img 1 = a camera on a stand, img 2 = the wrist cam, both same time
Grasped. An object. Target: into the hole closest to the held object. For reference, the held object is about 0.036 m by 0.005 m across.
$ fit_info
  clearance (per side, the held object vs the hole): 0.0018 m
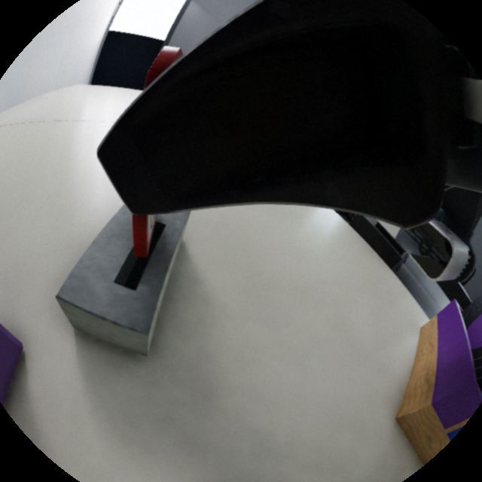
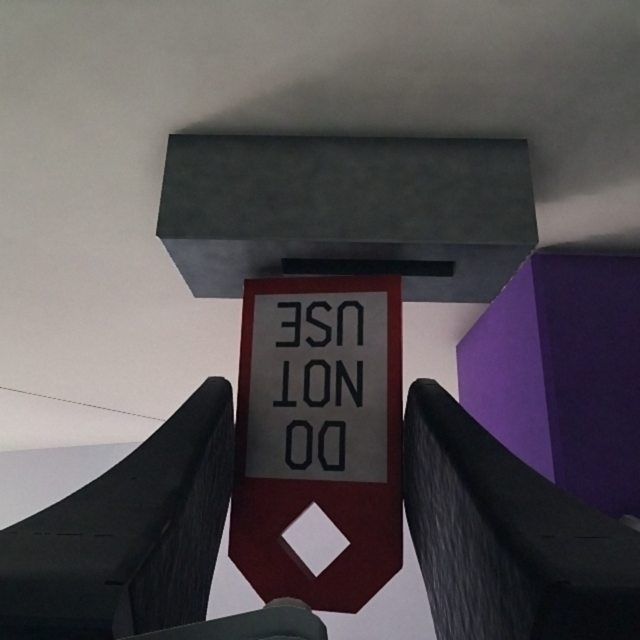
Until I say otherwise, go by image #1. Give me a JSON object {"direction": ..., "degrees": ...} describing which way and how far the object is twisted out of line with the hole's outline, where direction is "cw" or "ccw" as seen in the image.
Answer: {"direction": "ccw", "degrees": 11}

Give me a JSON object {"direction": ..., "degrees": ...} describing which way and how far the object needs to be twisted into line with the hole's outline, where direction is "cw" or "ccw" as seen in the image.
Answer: {"direction": "cw", "degrees": 11}

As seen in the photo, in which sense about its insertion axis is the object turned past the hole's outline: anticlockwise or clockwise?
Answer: anticlockwise

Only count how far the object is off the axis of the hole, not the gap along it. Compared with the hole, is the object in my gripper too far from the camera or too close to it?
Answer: It's too far from the camera.

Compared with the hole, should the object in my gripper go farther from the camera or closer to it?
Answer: It should go closer to the camera.

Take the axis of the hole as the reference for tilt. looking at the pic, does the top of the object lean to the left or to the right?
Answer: left

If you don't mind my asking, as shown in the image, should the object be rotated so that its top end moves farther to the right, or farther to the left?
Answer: Its top end should move 6° farther to the right.

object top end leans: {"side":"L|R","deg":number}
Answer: {"side":"L","deg":6}

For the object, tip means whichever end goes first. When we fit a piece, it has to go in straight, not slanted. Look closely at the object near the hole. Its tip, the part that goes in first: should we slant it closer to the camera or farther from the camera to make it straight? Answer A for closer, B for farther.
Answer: B

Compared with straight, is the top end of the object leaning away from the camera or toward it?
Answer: Away

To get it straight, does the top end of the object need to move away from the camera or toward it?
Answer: Toward

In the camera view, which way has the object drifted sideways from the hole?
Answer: To the right

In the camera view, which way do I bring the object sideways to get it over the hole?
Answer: To the left
